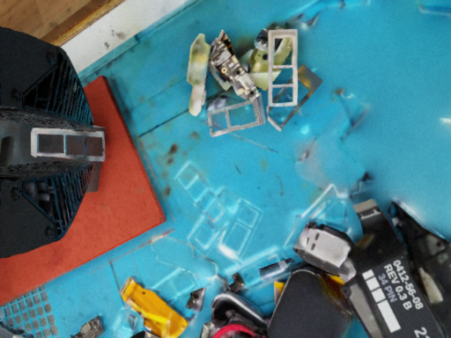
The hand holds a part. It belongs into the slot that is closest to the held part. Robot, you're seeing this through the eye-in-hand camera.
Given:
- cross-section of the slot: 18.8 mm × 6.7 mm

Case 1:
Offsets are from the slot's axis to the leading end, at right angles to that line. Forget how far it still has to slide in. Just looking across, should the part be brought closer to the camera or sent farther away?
closer
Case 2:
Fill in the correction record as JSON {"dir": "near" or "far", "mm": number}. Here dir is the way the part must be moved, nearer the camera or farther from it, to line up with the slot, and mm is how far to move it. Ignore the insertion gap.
{"dir": "near", "mm": 7}
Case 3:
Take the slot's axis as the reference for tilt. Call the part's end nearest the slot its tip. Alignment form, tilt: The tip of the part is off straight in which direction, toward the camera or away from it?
The tip is off straight by 19° toward the camera.
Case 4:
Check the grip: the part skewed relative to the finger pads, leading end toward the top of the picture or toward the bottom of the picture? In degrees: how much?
2° up
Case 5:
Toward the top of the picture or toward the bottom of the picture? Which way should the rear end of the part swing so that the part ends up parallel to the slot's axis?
Down
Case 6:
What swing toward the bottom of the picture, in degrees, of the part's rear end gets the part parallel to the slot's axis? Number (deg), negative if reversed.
9
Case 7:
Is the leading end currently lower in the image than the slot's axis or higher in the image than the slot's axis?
Higher
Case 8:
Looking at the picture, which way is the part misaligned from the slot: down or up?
Up
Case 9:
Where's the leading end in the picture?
(31, 141)
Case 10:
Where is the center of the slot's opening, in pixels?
(6, 155)
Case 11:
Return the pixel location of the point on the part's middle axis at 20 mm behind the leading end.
(71, 144)
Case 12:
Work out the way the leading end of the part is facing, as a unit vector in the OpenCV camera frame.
[-1.00, -0.07, 0.07]
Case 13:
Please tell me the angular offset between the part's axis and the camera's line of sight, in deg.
61
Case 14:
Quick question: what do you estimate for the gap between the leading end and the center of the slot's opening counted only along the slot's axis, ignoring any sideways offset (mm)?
6
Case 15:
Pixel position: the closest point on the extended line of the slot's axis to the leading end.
(14, 157)
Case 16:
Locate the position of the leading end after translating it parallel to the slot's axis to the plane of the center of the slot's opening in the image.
(23, 139)
